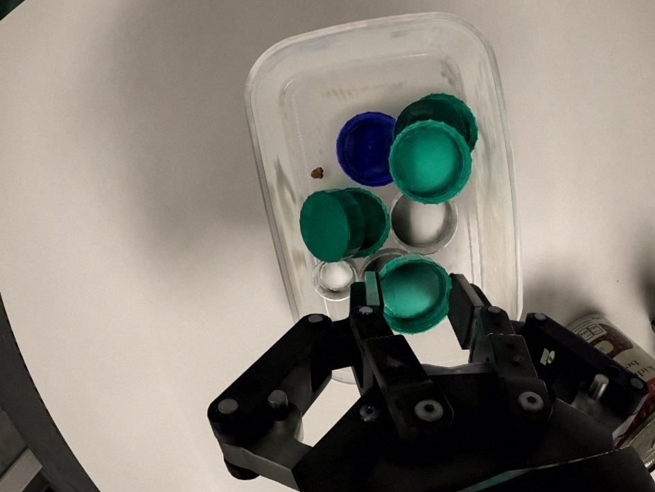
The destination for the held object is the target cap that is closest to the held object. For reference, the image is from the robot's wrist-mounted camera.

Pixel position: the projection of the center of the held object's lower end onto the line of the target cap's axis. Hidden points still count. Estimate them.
[393, 299]
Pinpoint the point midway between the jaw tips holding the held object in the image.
[411, 291]
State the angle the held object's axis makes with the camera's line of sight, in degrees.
26 deg
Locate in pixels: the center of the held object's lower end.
[410, 289]
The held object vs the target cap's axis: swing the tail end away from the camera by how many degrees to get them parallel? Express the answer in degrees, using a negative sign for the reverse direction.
-3
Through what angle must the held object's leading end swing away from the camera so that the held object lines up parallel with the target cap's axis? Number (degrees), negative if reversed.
3
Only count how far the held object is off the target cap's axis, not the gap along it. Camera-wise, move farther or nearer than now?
Farther
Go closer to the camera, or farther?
Farther.
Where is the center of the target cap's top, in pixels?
[391, 284]
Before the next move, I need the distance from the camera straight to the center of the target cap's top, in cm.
19.3 cm
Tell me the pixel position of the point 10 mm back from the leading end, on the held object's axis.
[413, 297]
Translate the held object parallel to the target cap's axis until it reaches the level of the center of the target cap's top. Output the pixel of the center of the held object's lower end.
[407, 275]
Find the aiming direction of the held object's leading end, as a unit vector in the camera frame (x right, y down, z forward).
[0.01, -0.34, 0.94]
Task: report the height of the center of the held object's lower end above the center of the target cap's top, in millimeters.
20.6 mm
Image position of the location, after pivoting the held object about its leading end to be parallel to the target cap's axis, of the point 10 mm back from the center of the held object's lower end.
[413, 296]
